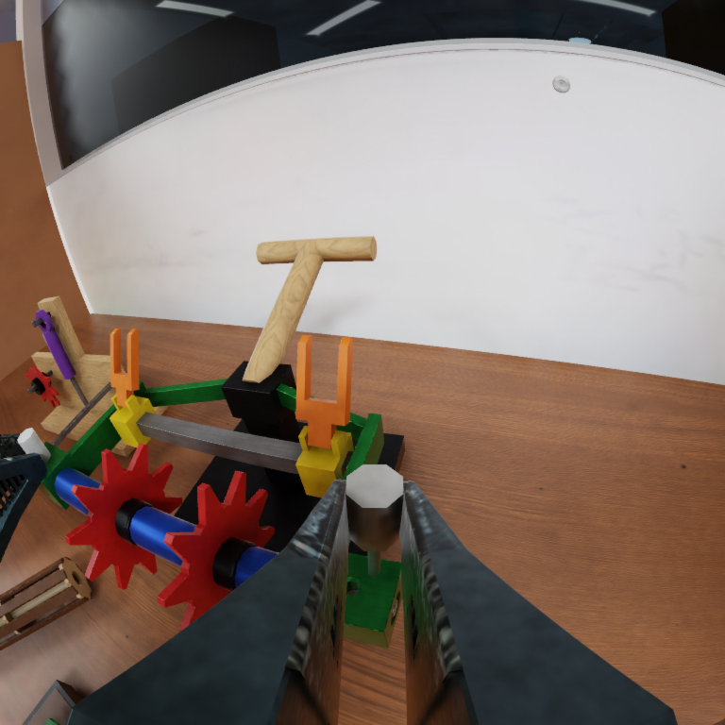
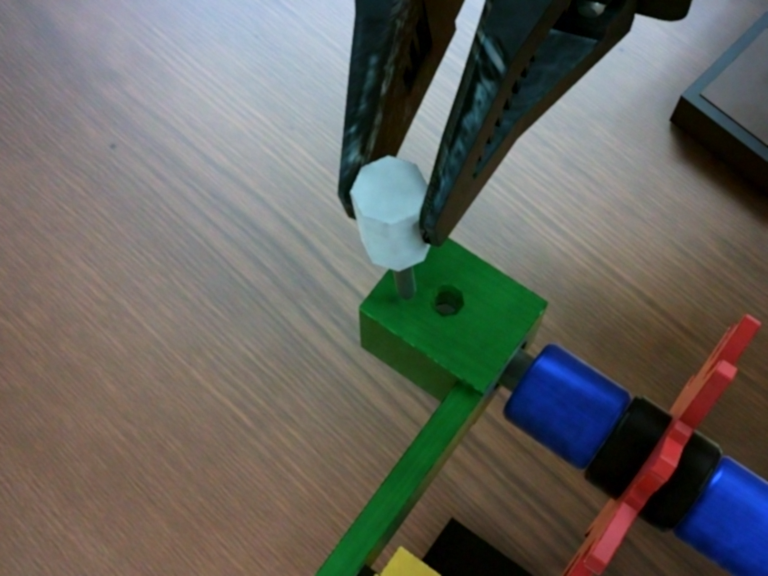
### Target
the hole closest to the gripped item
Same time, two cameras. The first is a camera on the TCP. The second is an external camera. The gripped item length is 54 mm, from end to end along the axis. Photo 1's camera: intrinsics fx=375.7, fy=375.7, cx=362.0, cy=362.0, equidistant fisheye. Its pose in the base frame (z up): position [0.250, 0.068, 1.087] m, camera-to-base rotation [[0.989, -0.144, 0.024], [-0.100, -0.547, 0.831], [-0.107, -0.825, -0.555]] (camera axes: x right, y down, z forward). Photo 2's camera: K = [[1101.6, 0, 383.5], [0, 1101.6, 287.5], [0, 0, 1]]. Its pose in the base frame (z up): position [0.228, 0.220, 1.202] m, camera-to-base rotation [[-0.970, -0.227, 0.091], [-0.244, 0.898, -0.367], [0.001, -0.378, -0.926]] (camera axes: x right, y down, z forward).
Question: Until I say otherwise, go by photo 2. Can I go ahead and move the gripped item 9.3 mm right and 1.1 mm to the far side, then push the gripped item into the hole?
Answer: No. Tilt the gripped item's top 5 deg right, pivoting on its leading end. Then make that move, and slide it straight in.
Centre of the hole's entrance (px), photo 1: (350, 587)
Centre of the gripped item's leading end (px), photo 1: (374, 575)
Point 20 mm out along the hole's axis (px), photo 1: (341, 564)
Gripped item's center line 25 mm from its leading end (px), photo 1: (374, 542)
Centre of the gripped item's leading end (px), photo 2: (407, 297)
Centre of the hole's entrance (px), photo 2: (446, 300)
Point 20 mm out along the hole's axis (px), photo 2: (451, 267)
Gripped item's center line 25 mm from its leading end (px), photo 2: (400, 252)
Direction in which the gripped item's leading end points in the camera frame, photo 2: [0.08, 0.39, 0.92]
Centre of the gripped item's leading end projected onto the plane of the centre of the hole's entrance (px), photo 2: (407, 300)
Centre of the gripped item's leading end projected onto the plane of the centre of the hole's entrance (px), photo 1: (374, 578)

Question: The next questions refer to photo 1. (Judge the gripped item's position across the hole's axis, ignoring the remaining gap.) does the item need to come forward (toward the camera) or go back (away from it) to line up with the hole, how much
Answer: forward, 1.0 mm

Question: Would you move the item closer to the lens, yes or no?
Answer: Yes
